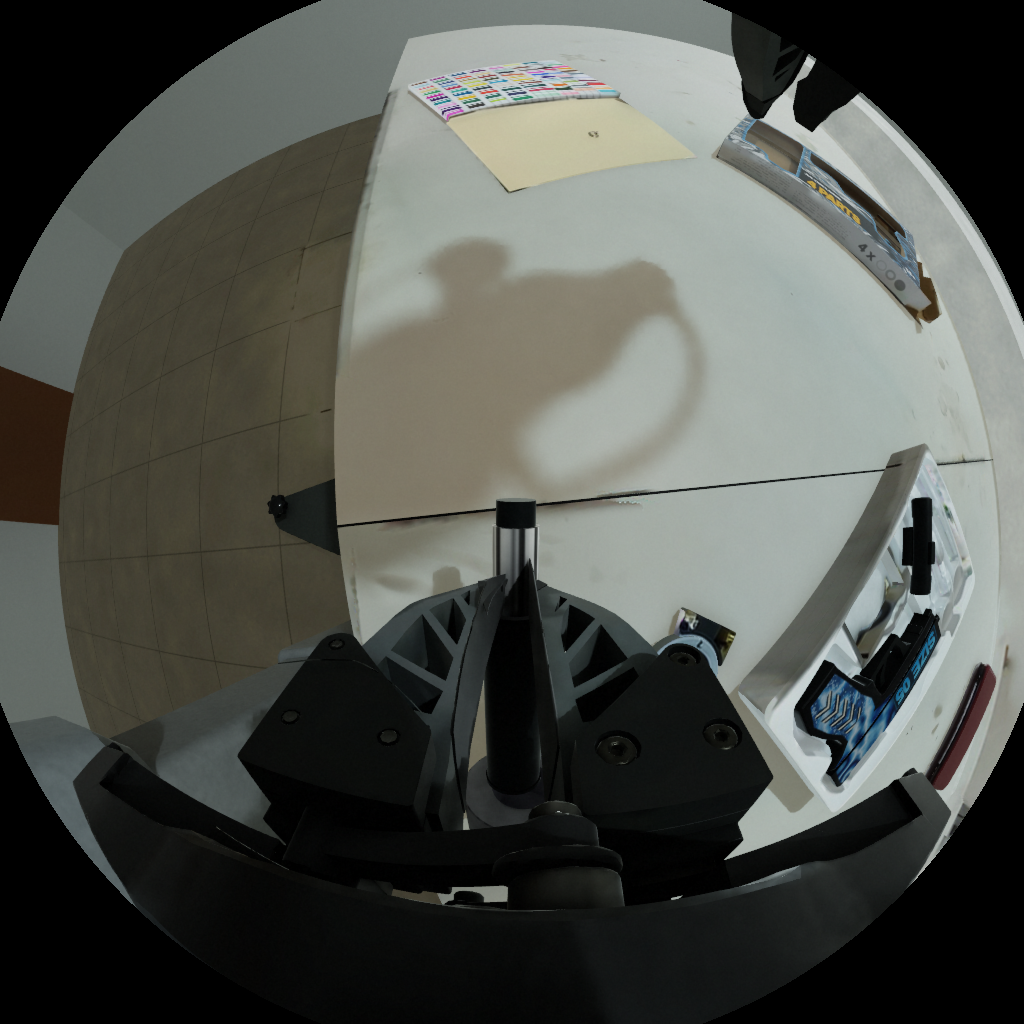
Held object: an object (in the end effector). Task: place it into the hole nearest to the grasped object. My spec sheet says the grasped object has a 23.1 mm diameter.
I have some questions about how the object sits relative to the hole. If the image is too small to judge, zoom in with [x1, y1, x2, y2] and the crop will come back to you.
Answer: [340, 600, 610, 870]
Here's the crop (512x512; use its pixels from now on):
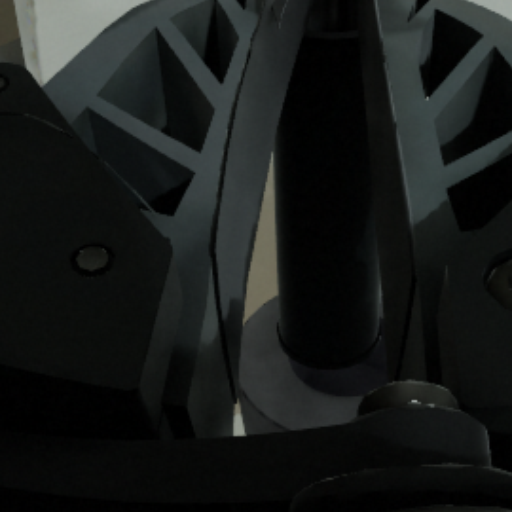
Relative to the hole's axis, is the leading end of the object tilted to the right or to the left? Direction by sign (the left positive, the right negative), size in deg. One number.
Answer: 1
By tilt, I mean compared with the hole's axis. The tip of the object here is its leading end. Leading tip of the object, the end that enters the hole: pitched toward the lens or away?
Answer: Toward the lens
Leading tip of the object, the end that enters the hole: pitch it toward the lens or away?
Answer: Away
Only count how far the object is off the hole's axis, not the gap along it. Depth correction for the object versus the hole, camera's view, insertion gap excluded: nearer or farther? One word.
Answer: farther
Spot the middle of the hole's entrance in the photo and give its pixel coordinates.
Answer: x=348, y=351
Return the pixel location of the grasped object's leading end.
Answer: x=328, y=334
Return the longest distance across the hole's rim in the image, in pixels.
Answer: 119 px
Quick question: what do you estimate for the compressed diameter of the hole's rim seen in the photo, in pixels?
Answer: 85 px
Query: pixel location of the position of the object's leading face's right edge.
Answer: x=380, y=333
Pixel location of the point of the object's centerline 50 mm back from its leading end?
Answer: x=330, y=162
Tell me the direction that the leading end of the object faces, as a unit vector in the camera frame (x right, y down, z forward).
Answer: [-0.01, 0.99, 0.13]
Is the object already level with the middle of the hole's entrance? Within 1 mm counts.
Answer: no
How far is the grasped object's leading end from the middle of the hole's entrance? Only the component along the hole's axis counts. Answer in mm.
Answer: 10 mm
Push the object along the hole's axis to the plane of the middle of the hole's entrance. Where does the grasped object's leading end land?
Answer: x=329, y=360
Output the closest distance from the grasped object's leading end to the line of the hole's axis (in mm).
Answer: 5 mm
